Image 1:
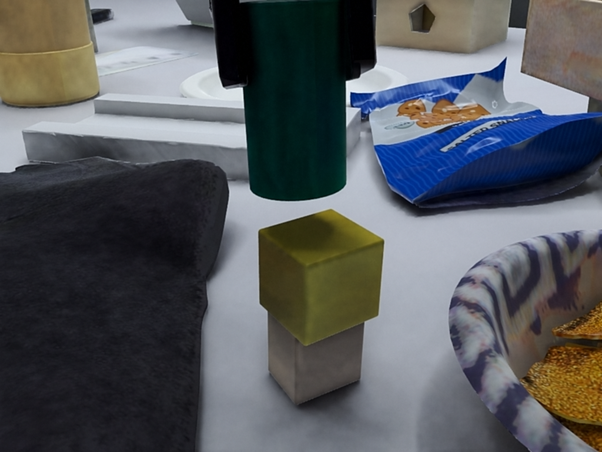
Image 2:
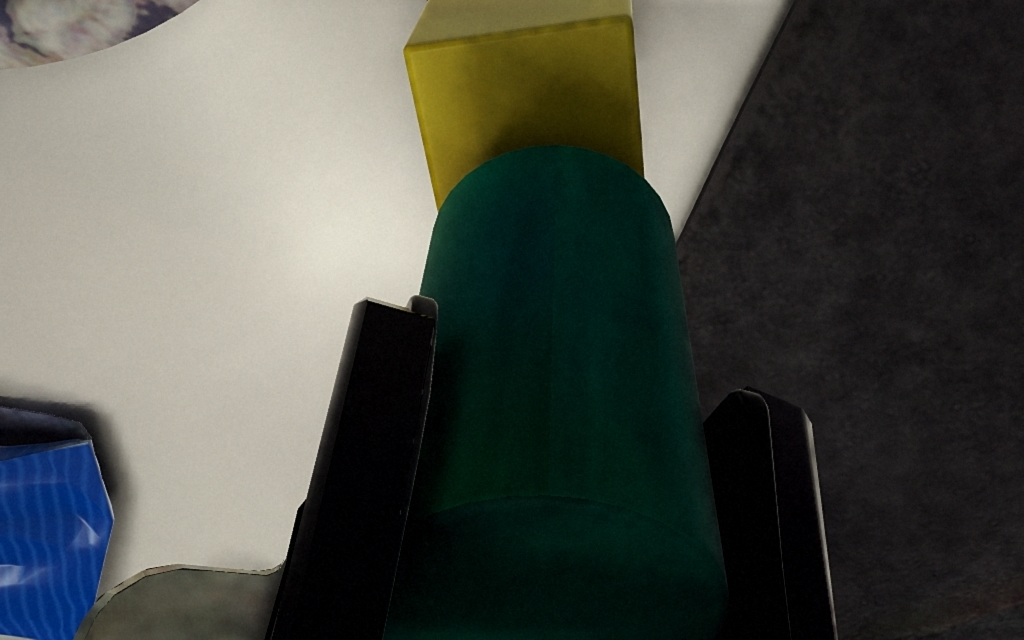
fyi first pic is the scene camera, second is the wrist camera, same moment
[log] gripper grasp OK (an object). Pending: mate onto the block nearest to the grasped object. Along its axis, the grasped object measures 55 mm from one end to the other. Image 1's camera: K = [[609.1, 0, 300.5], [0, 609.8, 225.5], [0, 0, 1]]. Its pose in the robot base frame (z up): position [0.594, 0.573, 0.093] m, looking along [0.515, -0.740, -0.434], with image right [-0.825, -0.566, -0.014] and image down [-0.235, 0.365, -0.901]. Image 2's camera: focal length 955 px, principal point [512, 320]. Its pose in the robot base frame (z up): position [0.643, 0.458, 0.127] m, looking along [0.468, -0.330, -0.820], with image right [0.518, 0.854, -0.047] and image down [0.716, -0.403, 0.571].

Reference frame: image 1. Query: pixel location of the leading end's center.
[298, 186]
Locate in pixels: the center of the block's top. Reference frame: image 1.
[320, 233]
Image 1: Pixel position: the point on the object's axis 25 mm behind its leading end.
[293, 106]
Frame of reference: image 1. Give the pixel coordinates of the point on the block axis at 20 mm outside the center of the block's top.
[320, 174]
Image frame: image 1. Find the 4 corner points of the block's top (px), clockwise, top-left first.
[256, 227], [332, 207], [386, 239], [305, 265]
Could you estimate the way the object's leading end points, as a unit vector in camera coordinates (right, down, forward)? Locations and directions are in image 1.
[0.05, 0.93, 0.37]
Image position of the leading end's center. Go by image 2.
[552, 246]
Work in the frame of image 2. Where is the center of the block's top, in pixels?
[529, 137]
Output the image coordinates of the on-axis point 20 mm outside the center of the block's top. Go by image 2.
[524, 208]
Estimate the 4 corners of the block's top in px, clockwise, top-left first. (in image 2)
[401, 42], [633, 15], [645, 223], [440, 242]
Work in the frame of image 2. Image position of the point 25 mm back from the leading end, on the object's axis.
[550, 380]
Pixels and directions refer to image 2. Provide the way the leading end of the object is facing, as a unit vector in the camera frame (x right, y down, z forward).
[0.04, -0.63, 0.77]
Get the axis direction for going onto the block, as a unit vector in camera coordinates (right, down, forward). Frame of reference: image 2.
[0.05, -0.57, 0.82]
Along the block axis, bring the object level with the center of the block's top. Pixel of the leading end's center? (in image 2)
[553, 197]
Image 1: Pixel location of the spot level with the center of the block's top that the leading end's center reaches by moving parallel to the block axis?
[298, 224]
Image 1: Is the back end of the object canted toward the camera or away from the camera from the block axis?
away
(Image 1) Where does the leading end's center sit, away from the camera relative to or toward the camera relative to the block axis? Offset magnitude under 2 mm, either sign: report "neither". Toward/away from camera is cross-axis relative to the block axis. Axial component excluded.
away
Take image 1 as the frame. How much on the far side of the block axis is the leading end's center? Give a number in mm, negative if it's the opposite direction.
7
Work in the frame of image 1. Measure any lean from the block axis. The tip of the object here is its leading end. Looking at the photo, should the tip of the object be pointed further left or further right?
It should be pointed further left.
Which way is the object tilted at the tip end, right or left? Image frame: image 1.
Right
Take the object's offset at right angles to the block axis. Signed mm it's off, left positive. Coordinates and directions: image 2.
-4 mm
